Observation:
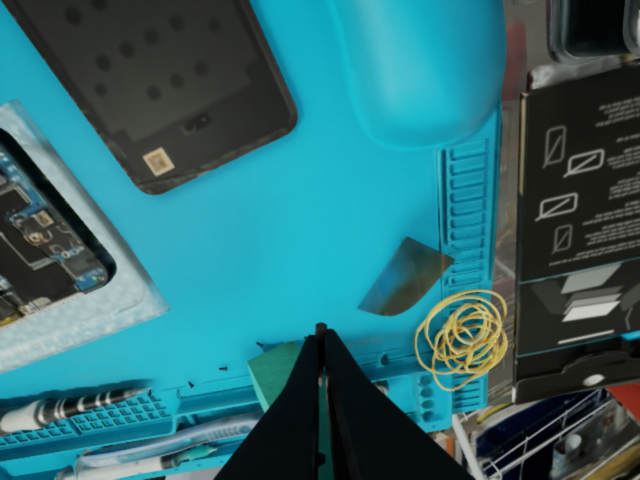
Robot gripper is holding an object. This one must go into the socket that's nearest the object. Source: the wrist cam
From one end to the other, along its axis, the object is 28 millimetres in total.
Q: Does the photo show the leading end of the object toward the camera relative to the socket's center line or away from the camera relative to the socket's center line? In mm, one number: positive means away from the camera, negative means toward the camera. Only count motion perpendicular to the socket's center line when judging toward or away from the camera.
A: 5
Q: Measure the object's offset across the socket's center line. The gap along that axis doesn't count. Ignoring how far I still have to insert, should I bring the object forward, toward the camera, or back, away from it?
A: I should bring it forward.
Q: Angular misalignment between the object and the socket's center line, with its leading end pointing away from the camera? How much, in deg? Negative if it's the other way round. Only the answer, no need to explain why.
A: 1
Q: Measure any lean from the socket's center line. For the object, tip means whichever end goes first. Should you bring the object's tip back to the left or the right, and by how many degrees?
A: The right, 7°
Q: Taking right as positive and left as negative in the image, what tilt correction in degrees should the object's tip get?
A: 7°
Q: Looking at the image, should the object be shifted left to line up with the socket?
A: Yes
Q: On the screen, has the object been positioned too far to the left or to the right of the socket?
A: It has been positioned too far to the right.
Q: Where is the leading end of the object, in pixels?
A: (320, 385)
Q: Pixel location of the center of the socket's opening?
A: (319, 459)
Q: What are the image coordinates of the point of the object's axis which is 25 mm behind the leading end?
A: (321, 332)
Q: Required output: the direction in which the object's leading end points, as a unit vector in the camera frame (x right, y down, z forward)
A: [-0.01, 0.89, 0.45]
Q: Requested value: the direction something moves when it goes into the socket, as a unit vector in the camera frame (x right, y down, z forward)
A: [0.12, 0.89, 0.44]
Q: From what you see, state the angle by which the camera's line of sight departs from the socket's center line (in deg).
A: 31°
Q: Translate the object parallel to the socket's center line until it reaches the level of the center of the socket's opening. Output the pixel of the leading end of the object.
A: (330, 442)
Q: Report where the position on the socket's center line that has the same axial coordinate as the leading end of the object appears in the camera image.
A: (308, 401)
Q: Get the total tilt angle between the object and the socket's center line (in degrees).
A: 7°
